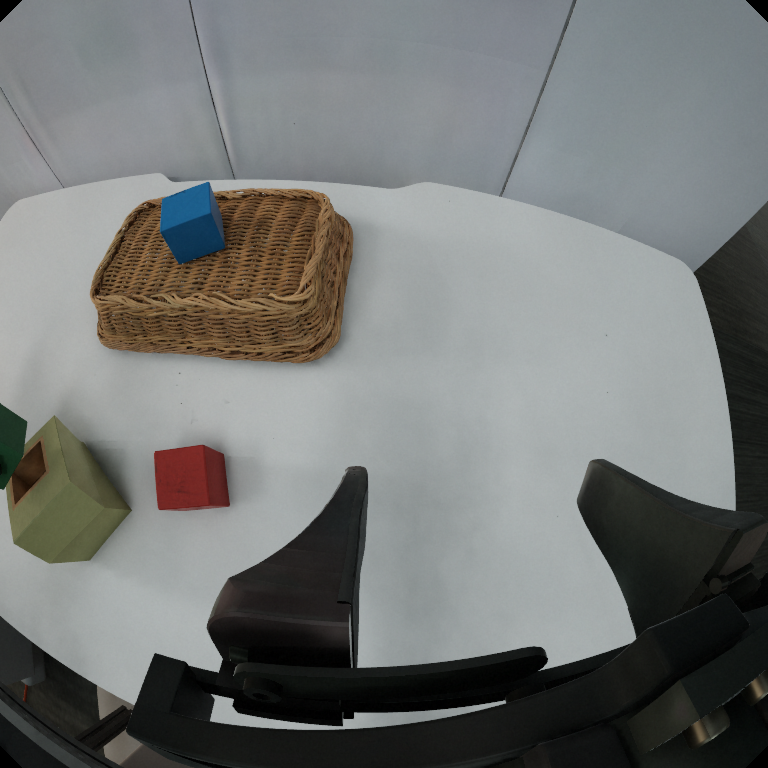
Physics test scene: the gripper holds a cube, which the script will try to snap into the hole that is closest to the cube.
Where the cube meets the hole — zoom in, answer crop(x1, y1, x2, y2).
crop(0, 400, 120, 520)
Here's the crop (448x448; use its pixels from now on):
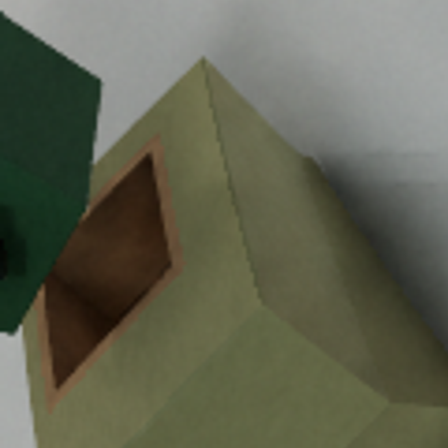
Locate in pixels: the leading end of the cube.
(56,207)
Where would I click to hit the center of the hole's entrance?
(101,266)
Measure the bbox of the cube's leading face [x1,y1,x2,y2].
[13, 79, 105, 340]
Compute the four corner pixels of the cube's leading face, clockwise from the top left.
(105,79), (89,208), (13,340), (29,205)
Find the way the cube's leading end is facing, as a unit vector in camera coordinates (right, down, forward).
[0.32, 0.53, 0.79]
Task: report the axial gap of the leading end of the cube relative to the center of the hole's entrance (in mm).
20.5
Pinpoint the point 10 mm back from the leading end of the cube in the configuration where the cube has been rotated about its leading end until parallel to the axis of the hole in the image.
(30,183)
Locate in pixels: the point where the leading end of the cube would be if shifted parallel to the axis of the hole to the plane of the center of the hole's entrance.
(109,253)
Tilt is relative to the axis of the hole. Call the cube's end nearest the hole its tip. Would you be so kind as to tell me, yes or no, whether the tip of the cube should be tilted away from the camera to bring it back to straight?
Yes
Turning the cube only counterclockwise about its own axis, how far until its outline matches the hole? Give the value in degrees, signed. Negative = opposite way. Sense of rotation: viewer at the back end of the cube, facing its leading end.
+9.6
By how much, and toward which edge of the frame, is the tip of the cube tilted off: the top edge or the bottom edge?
10.9° toward the top edge
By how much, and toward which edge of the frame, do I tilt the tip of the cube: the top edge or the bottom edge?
10.9° toward the bottom edge
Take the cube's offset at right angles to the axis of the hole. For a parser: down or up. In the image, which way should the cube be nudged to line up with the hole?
down
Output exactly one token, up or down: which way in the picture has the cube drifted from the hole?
up
